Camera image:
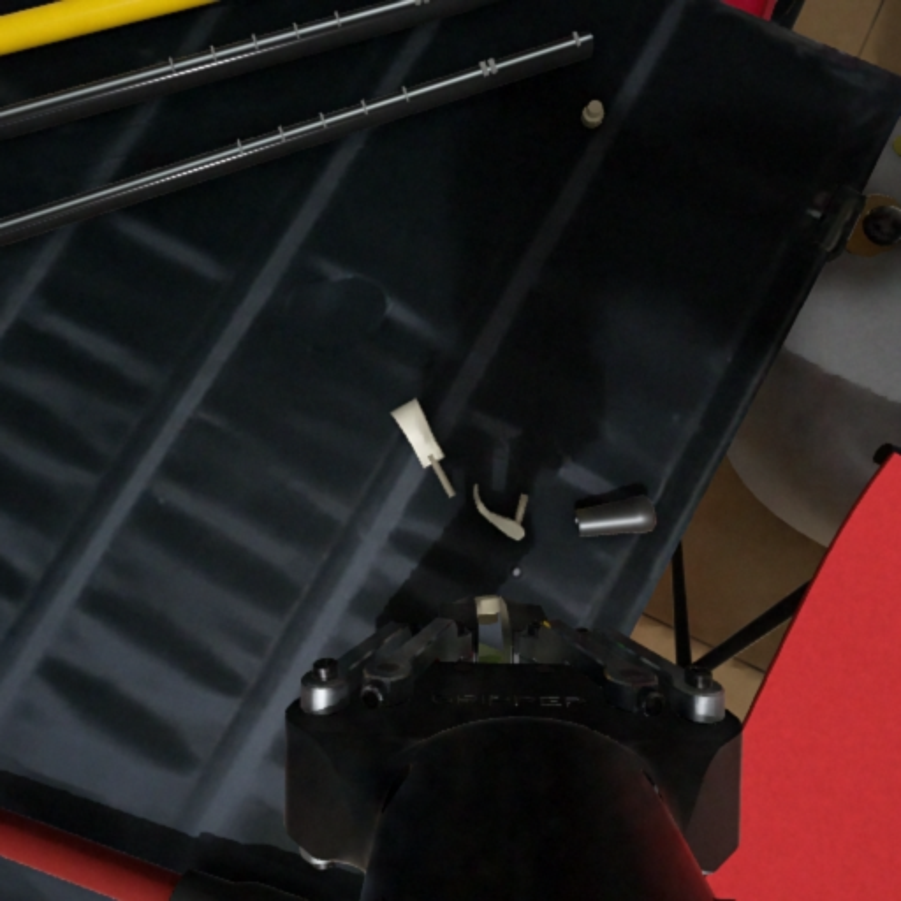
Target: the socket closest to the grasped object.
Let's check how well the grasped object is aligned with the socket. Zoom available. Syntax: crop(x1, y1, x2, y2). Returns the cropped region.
crop(390, 550, 570, 730)
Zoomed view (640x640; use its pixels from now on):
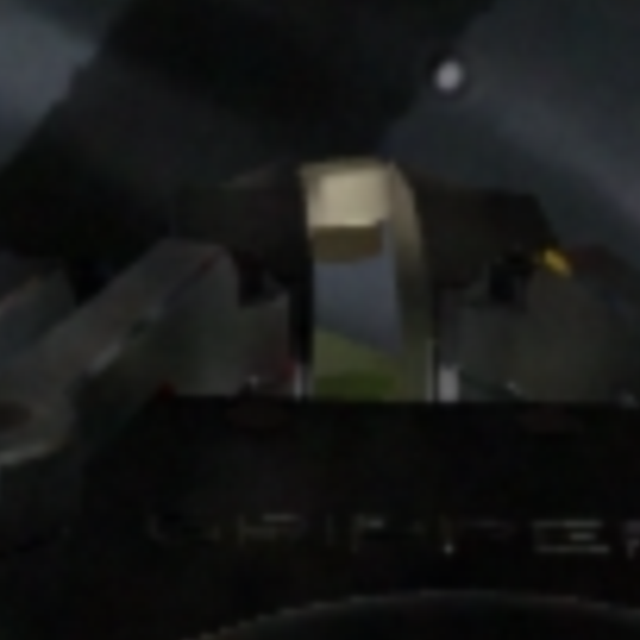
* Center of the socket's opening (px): (340, 389)
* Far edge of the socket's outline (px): (338, 373)
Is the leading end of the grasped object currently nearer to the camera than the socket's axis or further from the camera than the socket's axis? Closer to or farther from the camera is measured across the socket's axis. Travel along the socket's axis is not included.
Further
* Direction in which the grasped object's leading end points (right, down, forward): [0.11, 0.98, -0.15]
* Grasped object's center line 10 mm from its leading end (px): (337, 166)
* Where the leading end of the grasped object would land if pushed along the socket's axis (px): (362, 368)
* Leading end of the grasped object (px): (347, 256)
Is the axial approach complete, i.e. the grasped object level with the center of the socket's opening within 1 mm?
No
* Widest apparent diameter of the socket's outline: 123 px
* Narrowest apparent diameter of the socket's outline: 32 px
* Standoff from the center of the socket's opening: 12.3 mm
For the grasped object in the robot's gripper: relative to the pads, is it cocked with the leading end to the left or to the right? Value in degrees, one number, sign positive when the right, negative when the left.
7
